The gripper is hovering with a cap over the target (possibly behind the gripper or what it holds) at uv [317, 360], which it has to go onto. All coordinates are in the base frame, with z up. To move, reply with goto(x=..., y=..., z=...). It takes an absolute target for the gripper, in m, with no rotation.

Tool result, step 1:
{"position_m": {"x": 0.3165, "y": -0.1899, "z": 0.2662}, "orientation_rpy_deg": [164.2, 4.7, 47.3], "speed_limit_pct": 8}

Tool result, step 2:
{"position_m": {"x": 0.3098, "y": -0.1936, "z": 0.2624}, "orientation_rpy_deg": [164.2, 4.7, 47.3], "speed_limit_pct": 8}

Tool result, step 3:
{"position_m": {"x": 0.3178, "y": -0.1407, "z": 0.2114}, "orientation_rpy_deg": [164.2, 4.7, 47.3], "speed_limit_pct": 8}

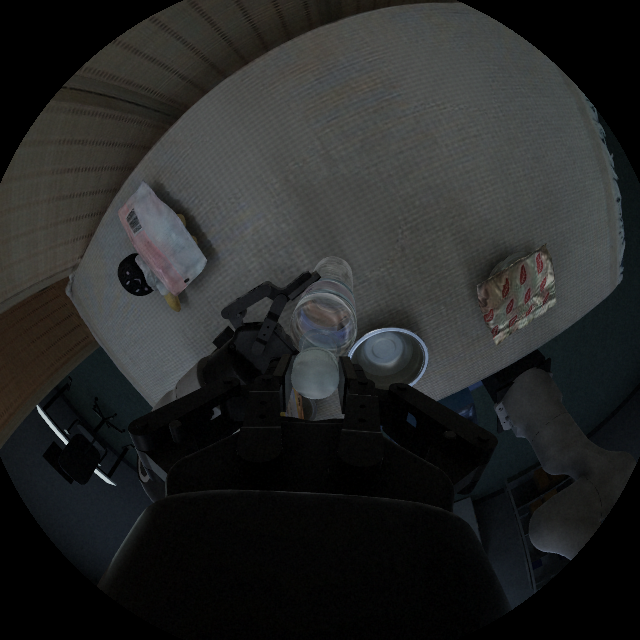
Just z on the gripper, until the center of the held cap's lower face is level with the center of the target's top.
goto(x=0.3178, y=-0.1407, z=0.2062)

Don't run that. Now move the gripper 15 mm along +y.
goto(x=0.3178, y=-0.1257, z=0.2114)
